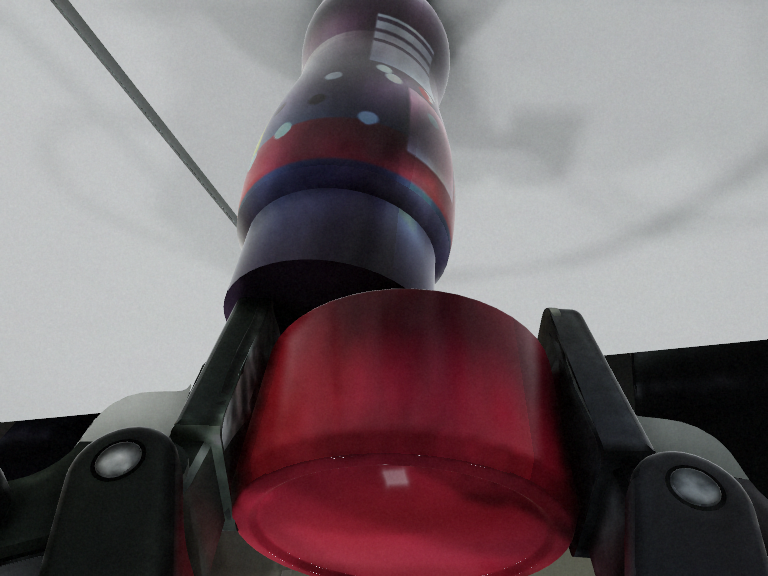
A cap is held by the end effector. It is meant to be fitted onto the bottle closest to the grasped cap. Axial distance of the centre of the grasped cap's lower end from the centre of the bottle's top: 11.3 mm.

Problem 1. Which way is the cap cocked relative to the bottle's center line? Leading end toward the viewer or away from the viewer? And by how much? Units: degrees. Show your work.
Leading end at (406, 386)
20 mm back along its center line: (400, 491)
If it were straight, that would be at (398, 498)
The difference has a component of 5.7 px toward the viewer
At about 1.97 px/mm, that's 5.7 / 1.97 = 2.9 mm
Its rear end leans asin(2.9 / 20) = 8° that way, so its leading end points away from the viewer
Final answer: Away, 8 degrees
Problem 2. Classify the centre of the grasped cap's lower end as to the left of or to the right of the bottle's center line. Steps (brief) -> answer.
Leading end at (406, 386), bottle at (328, 328)
Gap along the axis ≈ 11.3 mm
Pushed straight on, it lands at (409, 335)
Its miss has a component of 81.5 px to the right
Scale that way ≈ 5.01 px/mm
Offset = 81.5 / 5.01 = 16.3 mm
Final answer: Right
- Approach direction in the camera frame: [0.09, -0.78, 0.62]
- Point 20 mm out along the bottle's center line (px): (310, 422)
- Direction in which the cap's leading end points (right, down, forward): [0.08, -0.69, 0.72]
